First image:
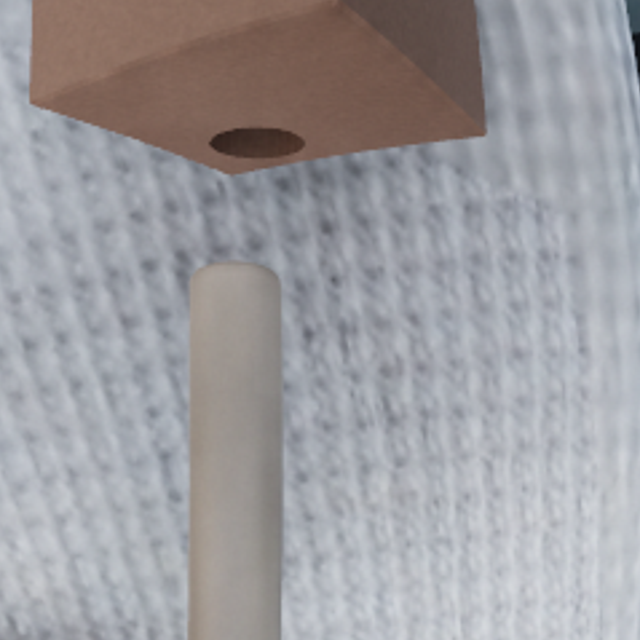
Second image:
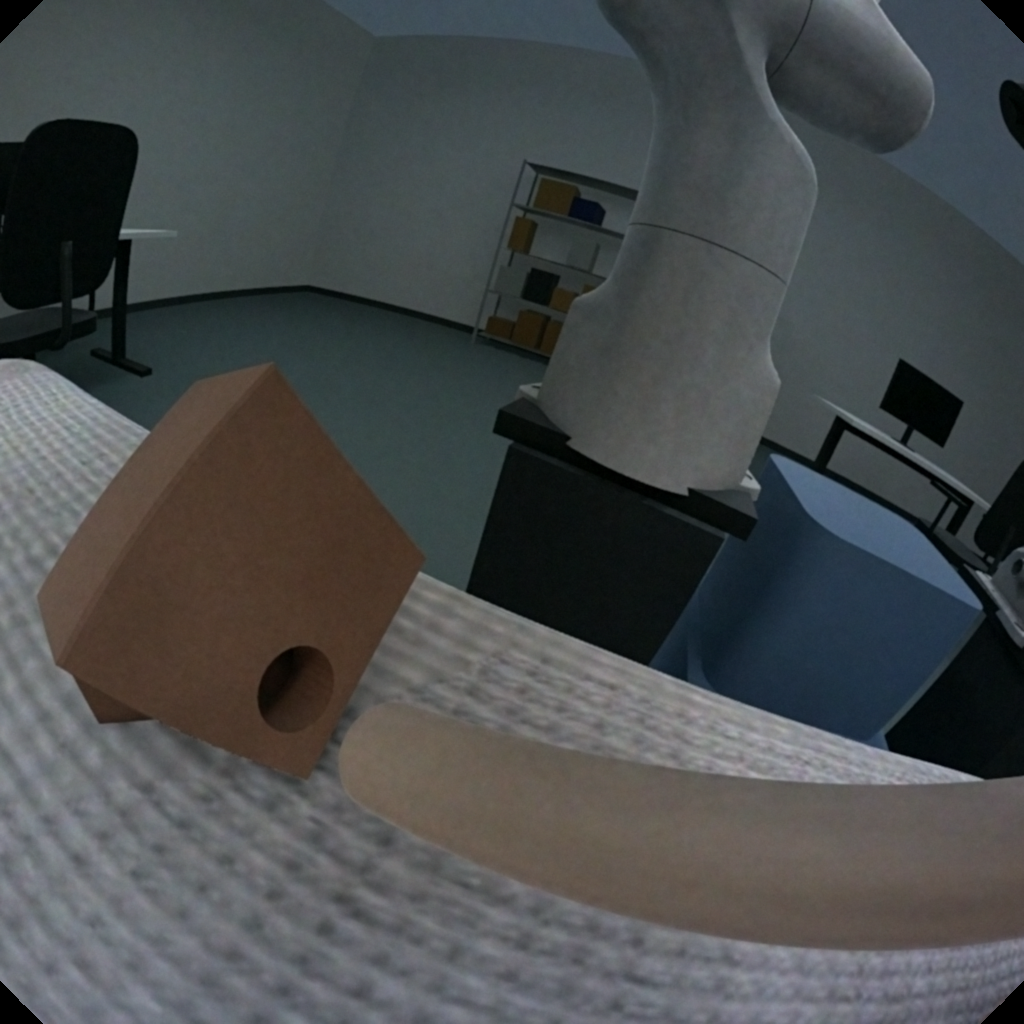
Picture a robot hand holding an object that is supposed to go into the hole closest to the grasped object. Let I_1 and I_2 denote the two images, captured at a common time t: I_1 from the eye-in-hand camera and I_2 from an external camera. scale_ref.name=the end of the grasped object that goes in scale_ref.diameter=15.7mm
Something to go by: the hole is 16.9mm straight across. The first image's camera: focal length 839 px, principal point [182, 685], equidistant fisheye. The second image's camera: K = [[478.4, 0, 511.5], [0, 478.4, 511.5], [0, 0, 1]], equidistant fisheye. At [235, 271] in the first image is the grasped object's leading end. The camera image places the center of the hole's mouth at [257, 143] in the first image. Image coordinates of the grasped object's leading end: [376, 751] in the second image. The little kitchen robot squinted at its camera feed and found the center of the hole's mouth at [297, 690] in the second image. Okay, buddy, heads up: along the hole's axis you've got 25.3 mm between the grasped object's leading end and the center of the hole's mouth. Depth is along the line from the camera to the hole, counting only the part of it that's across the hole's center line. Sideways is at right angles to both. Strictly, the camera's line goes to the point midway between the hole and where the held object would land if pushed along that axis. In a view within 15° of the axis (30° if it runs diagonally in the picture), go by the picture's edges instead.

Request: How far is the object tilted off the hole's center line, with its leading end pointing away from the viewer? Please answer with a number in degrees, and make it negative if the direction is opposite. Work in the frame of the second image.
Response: 7
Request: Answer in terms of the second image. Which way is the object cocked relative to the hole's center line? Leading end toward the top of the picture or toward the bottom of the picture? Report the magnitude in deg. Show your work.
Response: Leading end at [376, 751]
30 mm back along its center line: [586, 827]
If it were straight, that would be at [587, 849]
The difference has a component of 20.4 px toward the top of the picture
At about 9.34 px/mm, that's 20.4 / 9.34 = 2.2 mm
Its tail end leans asin(2.2 / 30) = 4° that way, so its leading end points toward the bottom of the picture
=> 4° down
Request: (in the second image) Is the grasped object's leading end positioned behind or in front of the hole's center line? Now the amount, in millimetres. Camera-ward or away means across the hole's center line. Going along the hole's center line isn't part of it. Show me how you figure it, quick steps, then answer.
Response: The second image: leading end at [376, 751], hole at [297, 690]
The first image: leading end at [235, 271], hole at [257, 143]
Let g be the gap along the axis, d the offset away from the second image's camera, and s the offset downward in the second image
s ≈ 1.8 mm
In the second image it looks 13.0 mm out along the axis: 0.67 g + 0.74 d - 0.01 s = 13.0
In the first image it looks 22.4 mm out along the axis: 0.94 g + 0.3 d + 0.17 s = 22.4
Solving: g = 25.2 mm, d = -5.2 mm
=> 5.2 mm in front
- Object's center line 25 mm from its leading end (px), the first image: [235, 412]
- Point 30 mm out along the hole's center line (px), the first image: [260, 301]
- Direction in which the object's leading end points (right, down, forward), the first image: [0.00, -0.99, -0.14]
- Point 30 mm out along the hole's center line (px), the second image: [428, 765]
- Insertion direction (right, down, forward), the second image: [-0.86, -0.12, 0.50]
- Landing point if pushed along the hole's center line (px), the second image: [272, 685]
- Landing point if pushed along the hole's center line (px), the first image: [232, 136]
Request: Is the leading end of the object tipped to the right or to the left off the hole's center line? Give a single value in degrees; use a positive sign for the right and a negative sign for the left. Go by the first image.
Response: 0
